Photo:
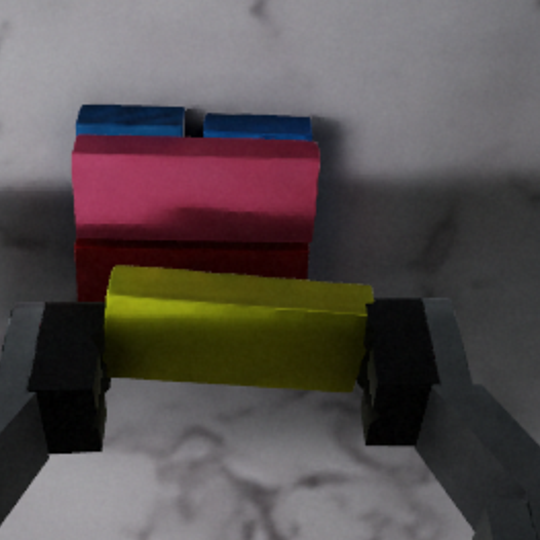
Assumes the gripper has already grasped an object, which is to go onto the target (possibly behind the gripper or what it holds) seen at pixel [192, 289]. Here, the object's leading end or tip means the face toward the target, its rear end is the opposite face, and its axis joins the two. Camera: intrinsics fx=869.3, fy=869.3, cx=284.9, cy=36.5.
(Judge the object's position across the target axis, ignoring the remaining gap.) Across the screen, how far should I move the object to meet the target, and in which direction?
8.0 mm to the left
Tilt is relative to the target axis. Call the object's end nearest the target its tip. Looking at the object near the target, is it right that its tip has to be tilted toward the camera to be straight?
No
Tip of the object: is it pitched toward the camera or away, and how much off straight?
Toward, 4°
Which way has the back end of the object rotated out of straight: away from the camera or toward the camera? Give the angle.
Away from the camera, 4°
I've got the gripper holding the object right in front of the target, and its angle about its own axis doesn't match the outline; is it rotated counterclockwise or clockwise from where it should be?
It's rotated 6° clockwise from where it should be.
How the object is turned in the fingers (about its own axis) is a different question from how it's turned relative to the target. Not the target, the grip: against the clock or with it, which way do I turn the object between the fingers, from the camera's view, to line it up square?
against
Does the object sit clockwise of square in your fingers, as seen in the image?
Yes
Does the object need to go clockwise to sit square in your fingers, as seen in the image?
No
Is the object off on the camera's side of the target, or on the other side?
the camera's side
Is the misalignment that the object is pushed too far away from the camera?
No
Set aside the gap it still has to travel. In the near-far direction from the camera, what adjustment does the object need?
Move it farther from the camera.
